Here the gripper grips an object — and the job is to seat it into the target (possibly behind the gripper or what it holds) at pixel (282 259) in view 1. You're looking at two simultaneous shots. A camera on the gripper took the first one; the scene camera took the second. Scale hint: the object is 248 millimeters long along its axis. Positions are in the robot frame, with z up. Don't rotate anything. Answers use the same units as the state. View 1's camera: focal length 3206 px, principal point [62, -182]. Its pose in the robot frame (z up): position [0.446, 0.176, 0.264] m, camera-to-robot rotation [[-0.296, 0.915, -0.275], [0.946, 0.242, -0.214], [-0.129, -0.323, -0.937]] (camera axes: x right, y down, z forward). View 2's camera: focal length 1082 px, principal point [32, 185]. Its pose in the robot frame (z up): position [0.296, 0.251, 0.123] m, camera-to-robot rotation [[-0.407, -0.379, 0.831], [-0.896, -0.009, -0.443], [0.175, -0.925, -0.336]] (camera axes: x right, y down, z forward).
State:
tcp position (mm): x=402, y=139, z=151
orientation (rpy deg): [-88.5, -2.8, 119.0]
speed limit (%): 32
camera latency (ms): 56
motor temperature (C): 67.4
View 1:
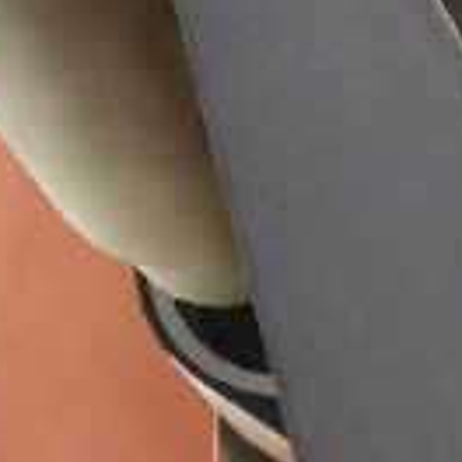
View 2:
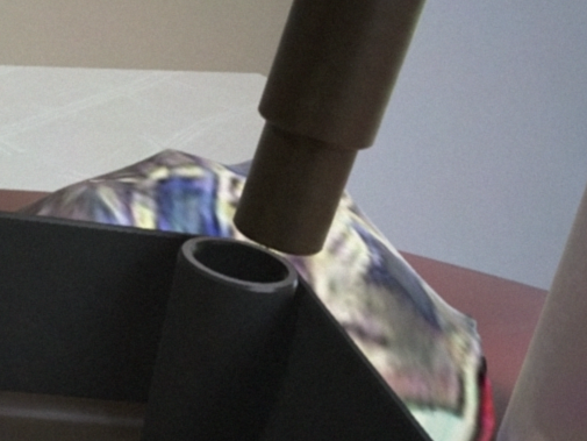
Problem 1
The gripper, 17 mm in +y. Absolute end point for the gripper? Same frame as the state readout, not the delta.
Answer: x=402, y=156, z=151
